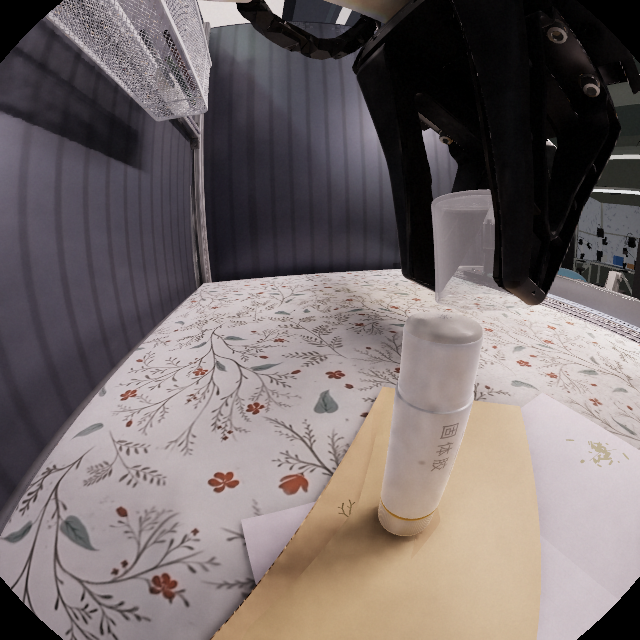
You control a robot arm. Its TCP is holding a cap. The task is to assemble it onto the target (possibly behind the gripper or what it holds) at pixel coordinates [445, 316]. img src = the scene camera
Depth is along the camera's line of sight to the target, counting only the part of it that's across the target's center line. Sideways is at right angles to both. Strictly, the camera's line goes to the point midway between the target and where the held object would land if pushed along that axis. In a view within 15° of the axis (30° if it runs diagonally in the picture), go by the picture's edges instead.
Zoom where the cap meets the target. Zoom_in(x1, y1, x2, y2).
zoom_in(340, 210, 560, 430)
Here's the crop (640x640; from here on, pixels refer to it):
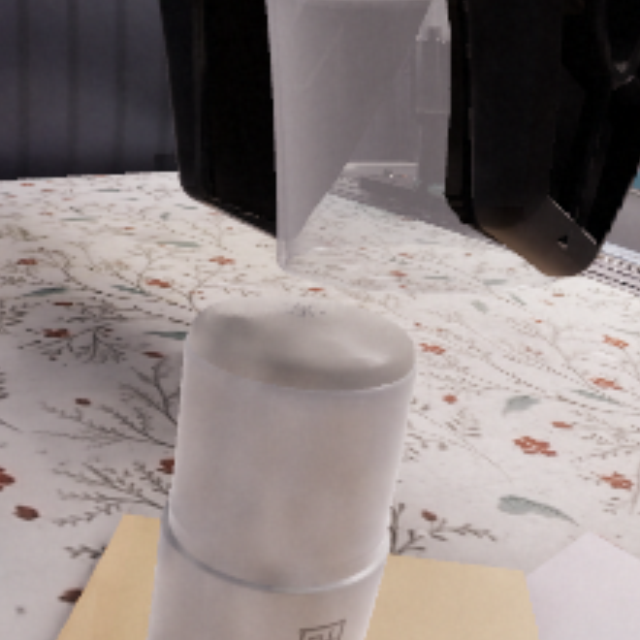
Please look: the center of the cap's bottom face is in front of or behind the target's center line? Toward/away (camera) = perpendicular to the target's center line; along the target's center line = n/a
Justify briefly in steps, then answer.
Lower end at (420, 264), target at (305, 310)
Gap along the axis ≈ 6.8 mm
Pushed straight on, it lands at (411, 339)
Its miss has a component of 15.2 px toward the viewer
Scale that way ≈ 3.15 px/mm
Offset = 15.2 / 3.15 = 4.8 mm
Final answer: In front
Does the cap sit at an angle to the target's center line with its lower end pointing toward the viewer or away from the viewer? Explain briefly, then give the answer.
If it were straight, the cap would be seen about 78° from end-on
It's seen about 81° from end-on
Its top leans 81 - 78 = 3° away from the viewer, so its lower end points toward the viewer
Final answer: Toward
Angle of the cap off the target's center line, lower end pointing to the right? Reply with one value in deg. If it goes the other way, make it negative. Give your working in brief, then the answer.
Lower end at (420, 264)
20 mm back along its center line: (411, 30)
If it were straight, that would be at (435, 30)
The difference has a component of 22.4 px to the left
At about 11.4 px/mm, that's 22.4 / 11.4 = 2.0 mm
Its top leans asin(2.0 / 20) = 6° that way, so its lower end points to the right
Final answer: 6
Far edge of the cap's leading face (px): (415, 243)
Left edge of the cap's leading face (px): (278, 262)
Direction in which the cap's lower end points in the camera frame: [0.09, 0.97, 0.21]
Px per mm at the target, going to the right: 10.1
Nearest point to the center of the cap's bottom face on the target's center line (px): (311, 240)
